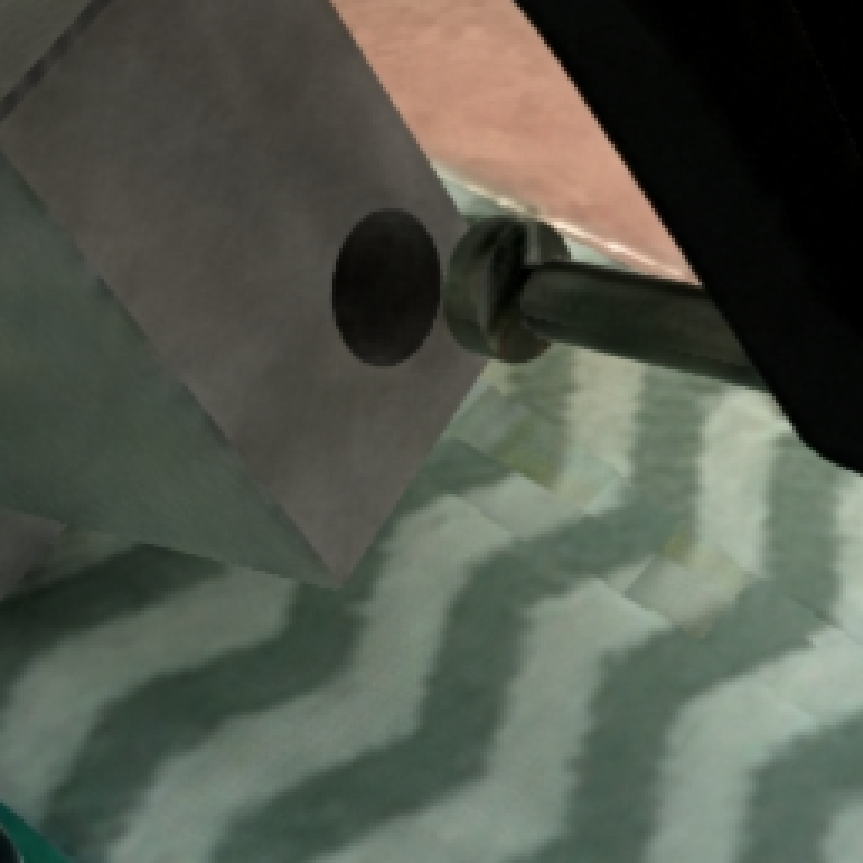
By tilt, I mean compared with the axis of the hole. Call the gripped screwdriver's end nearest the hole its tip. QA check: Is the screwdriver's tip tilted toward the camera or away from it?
The tip is tilted 2° away from the camera.

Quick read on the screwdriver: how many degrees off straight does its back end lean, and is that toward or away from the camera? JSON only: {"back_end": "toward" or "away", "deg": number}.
{"back_end": "toward", "deg": 2}

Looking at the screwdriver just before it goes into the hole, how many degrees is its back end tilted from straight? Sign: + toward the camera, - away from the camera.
+2°

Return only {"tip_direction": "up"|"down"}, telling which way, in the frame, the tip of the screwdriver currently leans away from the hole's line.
{"tip_direction": "up"}

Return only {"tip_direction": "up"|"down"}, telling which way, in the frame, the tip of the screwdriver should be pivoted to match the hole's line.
{"tip_direction": "down"}

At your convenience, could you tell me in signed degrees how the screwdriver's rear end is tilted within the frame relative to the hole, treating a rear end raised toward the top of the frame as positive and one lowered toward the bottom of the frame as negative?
-6°

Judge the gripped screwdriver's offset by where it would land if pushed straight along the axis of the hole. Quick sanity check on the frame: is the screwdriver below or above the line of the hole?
Above

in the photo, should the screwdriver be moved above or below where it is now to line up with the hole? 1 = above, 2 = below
2

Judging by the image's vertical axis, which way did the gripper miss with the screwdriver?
Up

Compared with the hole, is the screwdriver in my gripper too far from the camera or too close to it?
It's too far from the camera.
